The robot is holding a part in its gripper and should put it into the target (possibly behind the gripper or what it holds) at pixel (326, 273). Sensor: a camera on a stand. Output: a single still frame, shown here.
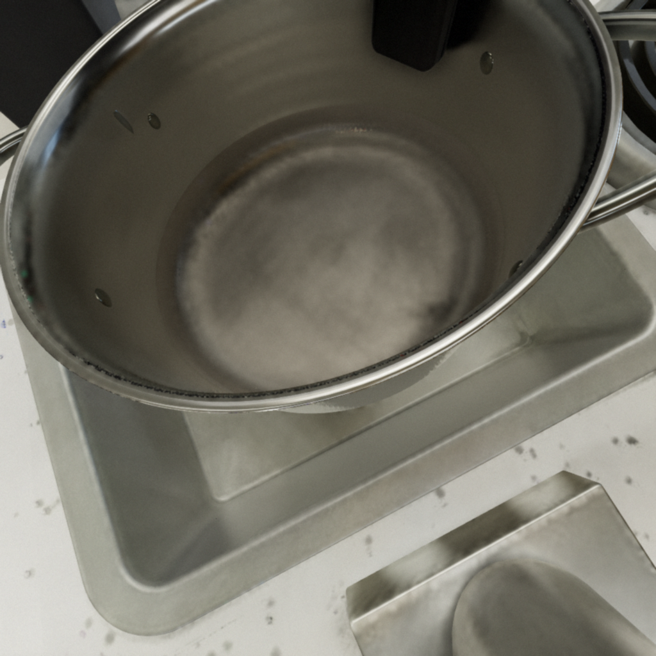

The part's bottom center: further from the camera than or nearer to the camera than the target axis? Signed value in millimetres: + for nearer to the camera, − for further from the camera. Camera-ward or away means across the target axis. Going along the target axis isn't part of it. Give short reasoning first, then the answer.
Bottom at (323, 256), target at (326, 273)
Gap along the axis ≈ 14.2 mm
Pushed straight in, it lands at (324, 271)
Its miss has a component of 2.5 px further from the camera
Scale that way ≈ 2.2 px/mm
Offset = 2.5 / 2.2 = 1.1 mm
Answer: -1.1

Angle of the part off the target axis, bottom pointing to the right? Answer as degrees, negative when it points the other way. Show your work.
Bottom at (323, 256)
50 mm back along its center line: (280, 145)
If it were straight, that would be at (314, 161)
The difference has a component of 32.5 px to the left
At about 4.17 px/mm, that's 32.5 / 4.17 = 7.8 mm
Its top leans asin(7.8 / 50) = 9° that way, so its bottom points to the right
Answer: 9

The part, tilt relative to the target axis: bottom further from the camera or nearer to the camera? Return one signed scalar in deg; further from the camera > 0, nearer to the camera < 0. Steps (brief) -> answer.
Bottom at (323, 256)
50 mm back along its center line: (280, 145)
If it were straight, that would be at (314, 161)
The difference has a component of 22.3 px further from the camera
At about 3.52 px/mm, that's 22.3 / 3.52 = 6.3 mm
Its top leans asin(6.3 / 50) = 7° that way, so its bottom points nearer to the camera
Answer: -7
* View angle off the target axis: 23°
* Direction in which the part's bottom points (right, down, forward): [0.19, 0.34, 0.92]
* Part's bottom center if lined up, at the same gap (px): (325, 259)
